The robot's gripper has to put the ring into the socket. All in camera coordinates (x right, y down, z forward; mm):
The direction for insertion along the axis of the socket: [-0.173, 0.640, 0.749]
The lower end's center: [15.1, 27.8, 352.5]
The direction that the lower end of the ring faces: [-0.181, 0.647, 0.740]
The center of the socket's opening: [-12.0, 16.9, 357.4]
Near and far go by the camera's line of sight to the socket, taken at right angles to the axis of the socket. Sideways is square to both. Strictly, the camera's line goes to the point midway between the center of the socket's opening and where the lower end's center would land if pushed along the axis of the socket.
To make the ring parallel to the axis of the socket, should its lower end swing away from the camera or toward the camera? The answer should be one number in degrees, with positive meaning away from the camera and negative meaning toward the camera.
0.7
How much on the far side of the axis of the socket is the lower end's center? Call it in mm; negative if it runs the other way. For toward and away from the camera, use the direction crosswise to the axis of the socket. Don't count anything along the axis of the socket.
-5
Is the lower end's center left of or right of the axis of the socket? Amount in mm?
right, 29 mm
